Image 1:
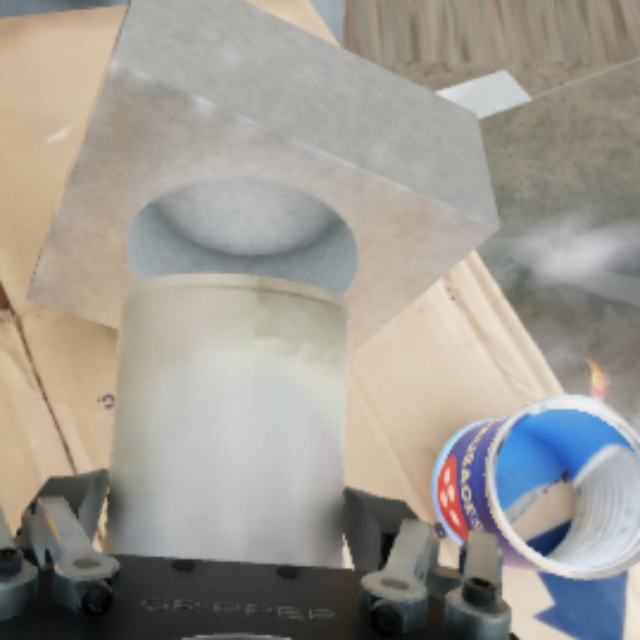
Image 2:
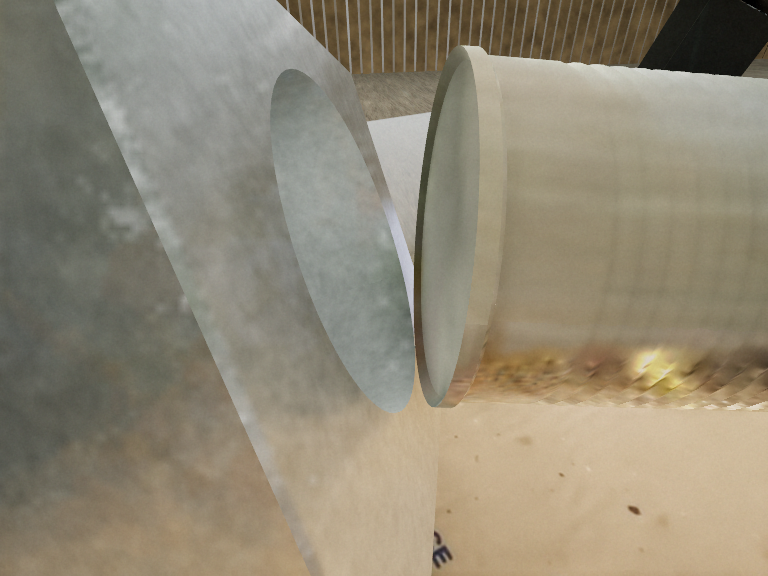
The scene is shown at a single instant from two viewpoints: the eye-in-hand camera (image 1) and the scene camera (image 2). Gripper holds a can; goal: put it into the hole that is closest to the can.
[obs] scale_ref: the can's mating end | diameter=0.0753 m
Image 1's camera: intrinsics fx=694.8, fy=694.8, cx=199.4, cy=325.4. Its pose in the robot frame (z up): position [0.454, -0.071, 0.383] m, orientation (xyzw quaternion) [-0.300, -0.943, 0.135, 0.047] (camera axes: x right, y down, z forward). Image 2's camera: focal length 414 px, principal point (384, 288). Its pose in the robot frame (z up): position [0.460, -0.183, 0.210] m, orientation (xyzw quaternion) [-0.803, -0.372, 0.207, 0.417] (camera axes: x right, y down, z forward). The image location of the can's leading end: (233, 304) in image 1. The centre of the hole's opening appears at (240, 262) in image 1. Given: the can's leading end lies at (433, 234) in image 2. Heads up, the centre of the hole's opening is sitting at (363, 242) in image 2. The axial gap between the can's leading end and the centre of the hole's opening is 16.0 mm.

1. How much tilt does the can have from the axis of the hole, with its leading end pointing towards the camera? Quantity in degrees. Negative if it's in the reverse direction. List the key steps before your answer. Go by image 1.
If it were straight, the can would be seen about 52° from end-on
It's seen about 77° from end-on
Its back end leans 77 - 52 = 25° farther from the camera, so its leading end points closer to the camera
Answer: 25
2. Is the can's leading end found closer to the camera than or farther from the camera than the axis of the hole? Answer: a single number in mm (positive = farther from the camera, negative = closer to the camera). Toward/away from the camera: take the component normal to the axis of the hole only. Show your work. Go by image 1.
Image 1: leading end at (233, 304), hole at (240, 262)
Image 2: leading end at (433, 234), hole at (363, 242)
Let g be the gap along the axis, d the offset away from image 1's camera, and s the offset to the right in image 1
s ≈ -0.9 mm
In image 1 it looks 14.0 mm out along the axis: 0.75 g + 0.66 d = 14.0
In image 2 it looks 3.2 mm across the axis (down is positive): 0.89 d - 0.45 s = 3.2
Solving: g = 15.9 mm, d = 3.1 mm
Answer: 3.1
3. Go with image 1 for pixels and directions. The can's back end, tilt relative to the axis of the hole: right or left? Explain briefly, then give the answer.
Leading end at (233, 304)
50 mm back along its center line: (223, 459)
If it were straight, that would be at (219, 441)
The difference has a component of 5.8 px right
At about 3.35 px/mm, that's 5.8 / 3.35 = 1.7 mm
Its back end leans asin(1.7 / 50) = 2° that way, so its leading end points left
Answer: Right
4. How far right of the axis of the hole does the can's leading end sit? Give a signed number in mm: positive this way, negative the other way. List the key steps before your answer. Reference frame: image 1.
Leading end at (233, 304), hole at (240, 262)
Gap along the axis ≈ 16.0 mm
Pushed straight in, it lands at (237, 267)
Its miss has a component of 2.6 px left
Scale that way ≈ 2.95 px/mm
Offset = 2.6 / 2.95 = 0.9 mm
Answer: -0.9
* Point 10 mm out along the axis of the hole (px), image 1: (238, 284)
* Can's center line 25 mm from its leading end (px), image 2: (542, 240)
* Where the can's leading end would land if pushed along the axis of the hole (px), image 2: (367, 255)
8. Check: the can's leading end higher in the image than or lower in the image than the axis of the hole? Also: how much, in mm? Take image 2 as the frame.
3.1 mm lower
